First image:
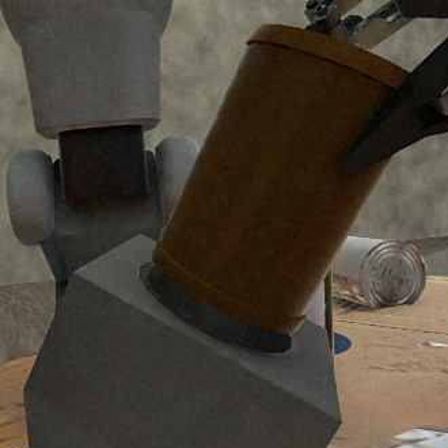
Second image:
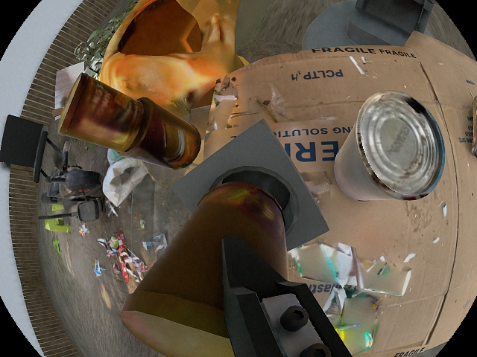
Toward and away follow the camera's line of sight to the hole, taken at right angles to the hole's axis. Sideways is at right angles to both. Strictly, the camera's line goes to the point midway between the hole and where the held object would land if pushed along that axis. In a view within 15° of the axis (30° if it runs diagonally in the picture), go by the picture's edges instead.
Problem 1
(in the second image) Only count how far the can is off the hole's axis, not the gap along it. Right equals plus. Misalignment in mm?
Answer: -7.4 mm

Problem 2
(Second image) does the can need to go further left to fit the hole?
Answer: no

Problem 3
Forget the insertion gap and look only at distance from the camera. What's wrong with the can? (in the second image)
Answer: Too far from the camera.
